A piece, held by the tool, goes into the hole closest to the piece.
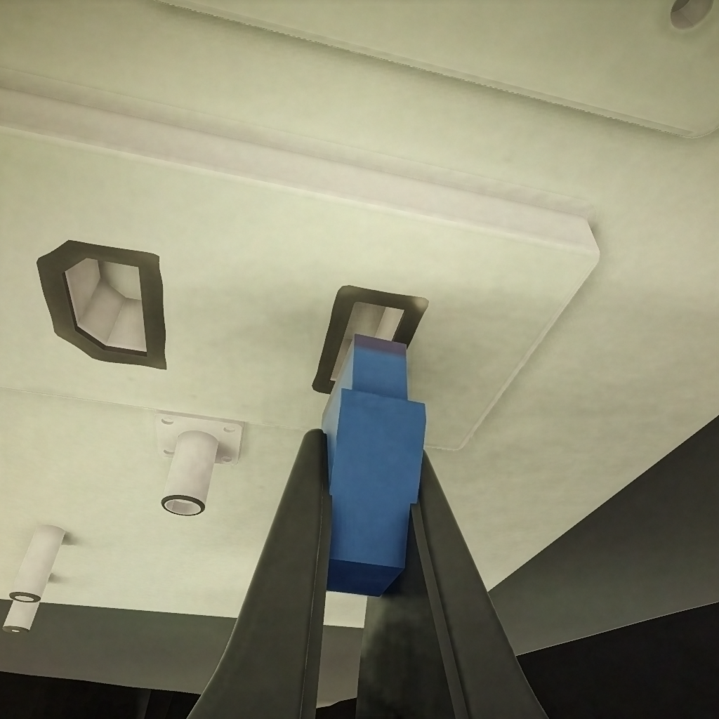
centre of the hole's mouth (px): (364, 350)
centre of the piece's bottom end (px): (360, 382)
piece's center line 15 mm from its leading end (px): (356, 484)
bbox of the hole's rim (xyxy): [327, 300, 407, 391]
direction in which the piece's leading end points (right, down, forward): [0.03, -0.77, 0.64]
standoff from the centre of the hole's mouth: 9.3 mm
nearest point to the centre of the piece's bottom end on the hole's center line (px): (363, 400)
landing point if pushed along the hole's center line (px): (361, 331)
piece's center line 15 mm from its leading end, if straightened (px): (358, 484)

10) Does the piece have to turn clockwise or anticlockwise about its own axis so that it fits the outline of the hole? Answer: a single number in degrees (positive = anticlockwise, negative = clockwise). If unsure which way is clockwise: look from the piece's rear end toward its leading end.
+2

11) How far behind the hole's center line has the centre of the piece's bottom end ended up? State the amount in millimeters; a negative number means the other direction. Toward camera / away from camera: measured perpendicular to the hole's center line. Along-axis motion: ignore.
-4.2

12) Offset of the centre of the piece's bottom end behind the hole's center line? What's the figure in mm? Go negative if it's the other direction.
-4.2

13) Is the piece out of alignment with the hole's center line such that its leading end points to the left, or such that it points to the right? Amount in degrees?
1 degree right

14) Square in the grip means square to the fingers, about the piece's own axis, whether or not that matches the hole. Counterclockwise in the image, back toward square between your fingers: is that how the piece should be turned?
Yes

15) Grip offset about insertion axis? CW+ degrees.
+2°

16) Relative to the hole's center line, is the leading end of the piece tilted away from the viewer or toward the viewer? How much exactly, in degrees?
0 degrees
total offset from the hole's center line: 4.2 mm
